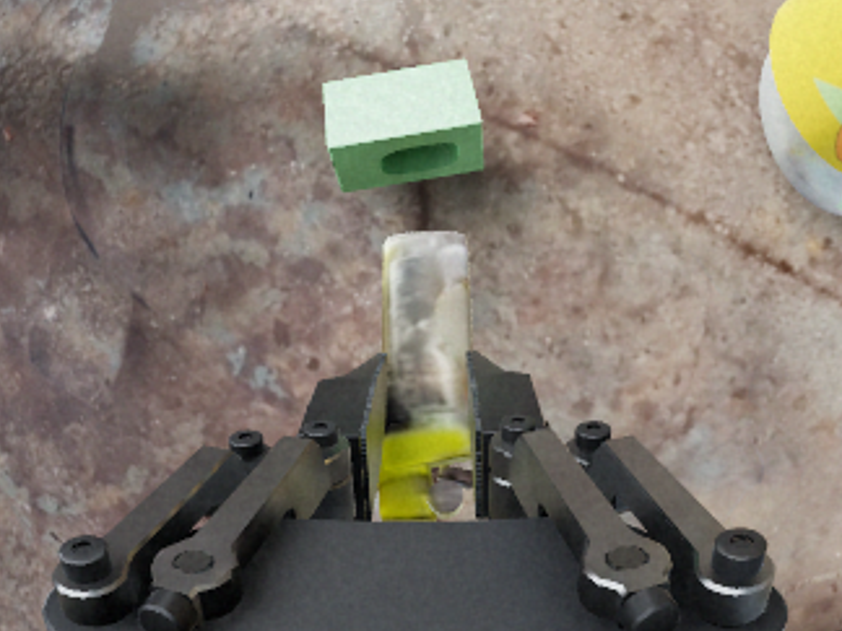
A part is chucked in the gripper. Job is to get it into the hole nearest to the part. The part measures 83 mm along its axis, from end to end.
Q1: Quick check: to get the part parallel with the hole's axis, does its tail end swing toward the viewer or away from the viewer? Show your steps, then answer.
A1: Leading end at (424, 241)
50 mm back along its center line: (428, 398)
If it were straight, that would be at (449, 402)
The difference has a component of 5.2 px toward the viewer
At about 1.24 px/mm, that's 5.2 / 1.24 = 4.2 mm
Its tail end leans asin(4.2 / 50) = 5° that way, so its leading end points away from the viewer
Final answer: away
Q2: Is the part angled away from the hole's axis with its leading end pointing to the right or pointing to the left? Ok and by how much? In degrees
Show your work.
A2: Leading end at (424, 241)
50 mm back along its center line: (428, 398)
If it were straight, that would be at (449, 402)
The difference has a component of 19.0 px to the left
At about 3.92 px/mm, that's 19.0 / 3.92 = 4.8 mm
Its tail end leans asin(4.8 / 50) = 6° that way, so its leading end points to the right
Final answer: 6° right
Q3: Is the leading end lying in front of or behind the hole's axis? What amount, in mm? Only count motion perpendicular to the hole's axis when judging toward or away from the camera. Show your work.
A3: Leading end at (424, 241), hole at (420, 159)
Gap along the axis ≈ 30.5 mm
Pushed straight in, it lands at (412, 161)
Its miss has a component of 0.5 px away from the viewer
Scale that way ≈ 1.95 px/mm
Offset = 0.5 / 1.95 = 0.3 mm
Final answer: 0.3 mm behind
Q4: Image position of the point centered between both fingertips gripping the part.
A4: (427, 359)
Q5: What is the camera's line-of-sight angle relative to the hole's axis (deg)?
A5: 52
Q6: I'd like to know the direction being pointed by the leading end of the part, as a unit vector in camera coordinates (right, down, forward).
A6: [0.02, -0.71, 0.70]
